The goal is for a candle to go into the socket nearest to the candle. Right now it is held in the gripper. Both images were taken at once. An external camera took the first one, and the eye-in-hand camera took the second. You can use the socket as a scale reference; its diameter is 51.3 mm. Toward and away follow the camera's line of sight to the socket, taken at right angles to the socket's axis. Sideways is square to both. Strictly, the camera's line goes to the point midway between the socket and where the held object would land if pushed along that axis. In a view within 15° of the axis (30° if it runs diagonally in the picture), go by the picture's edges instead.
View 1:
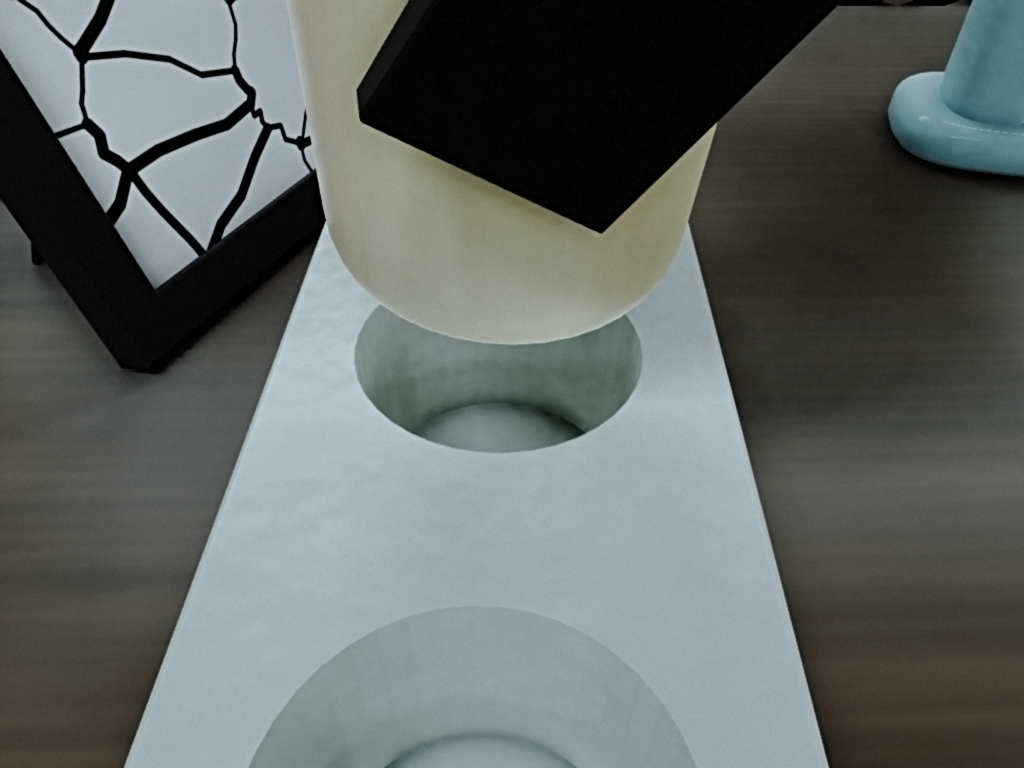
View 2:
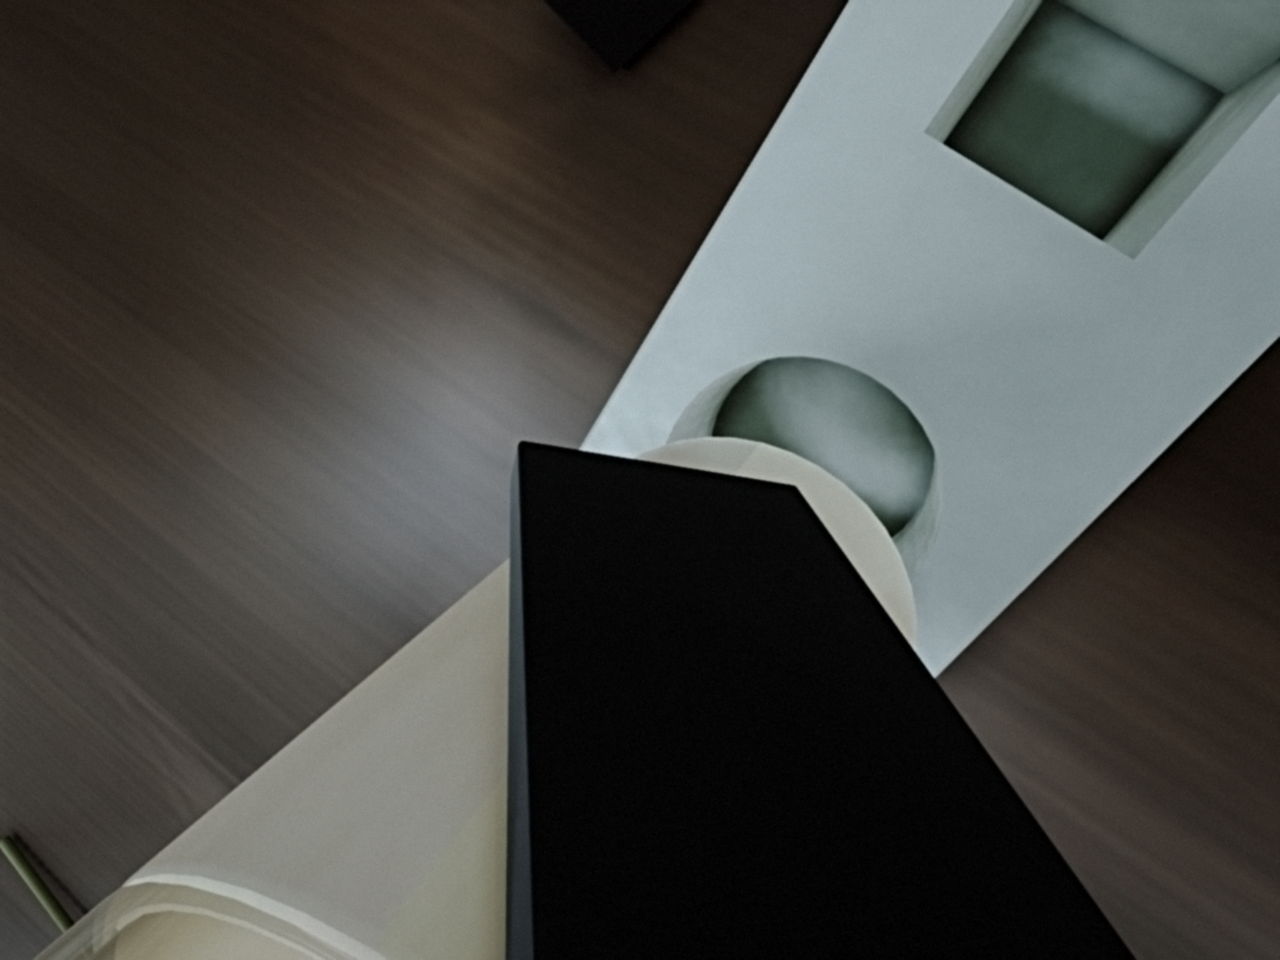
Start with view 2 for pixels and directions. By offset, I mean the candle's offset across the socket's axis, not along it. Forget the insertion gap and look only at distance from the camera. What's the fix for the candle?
Move it toward the camera.

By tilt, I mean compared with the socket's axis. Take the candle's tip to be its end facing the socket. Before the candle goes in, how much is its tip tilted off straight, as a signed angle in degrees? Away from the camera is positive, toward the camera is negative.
-10°

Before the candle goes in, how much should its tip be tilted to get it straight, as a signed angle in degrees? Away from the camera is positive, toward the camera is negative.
+10°

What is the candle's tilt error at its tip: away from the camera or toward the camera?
The tip is off by 10° toward the camera.
